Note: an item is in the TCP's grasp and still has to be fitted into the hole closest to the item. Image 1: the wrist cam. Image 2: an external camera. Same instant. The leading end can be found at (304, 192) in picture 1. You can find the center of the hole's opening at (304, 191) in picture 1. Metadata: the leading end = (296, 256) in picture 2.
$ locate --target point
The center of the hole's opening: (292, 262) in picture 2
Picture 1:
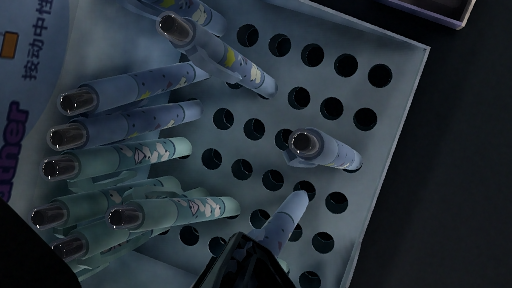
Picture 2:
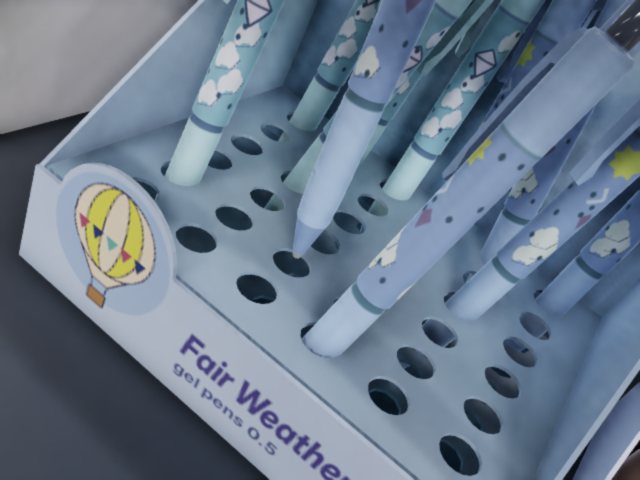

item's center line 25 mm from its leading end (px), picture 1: (294, 206)
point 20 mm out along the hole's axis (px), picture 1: (298, 201)
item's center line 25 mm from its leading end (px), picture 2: (328, 184)
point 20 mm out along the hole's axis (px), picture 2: (318, 210)
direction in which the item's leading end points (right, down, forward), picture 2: [-0.35, 0.77, 0.53]
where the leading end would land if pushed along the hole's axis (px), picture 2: (292, 263)
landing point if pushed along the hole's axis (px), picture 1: (305, 191)
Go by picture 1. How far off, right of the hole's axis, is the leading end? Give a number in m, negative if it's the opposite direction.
0.0003
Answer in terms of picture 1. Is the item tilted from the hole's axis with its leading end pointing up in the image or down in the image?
up
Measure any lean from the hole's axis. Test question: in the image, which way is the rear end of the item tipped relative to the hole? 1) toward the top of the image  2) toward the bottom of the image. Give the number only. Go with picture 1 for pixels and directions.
2
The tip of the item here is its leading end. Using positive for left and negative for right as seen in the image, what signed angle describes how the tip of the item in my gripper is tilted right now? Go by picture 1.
-3°
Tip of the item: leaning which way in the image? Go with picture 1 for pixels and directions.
Right
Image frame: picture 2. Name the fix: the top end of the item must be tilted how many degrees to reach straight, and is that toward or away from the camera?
3 degrees toward the camera
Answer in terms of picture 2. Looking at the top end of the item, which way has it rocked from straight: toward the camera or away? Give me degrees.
Away from the camera, 3°
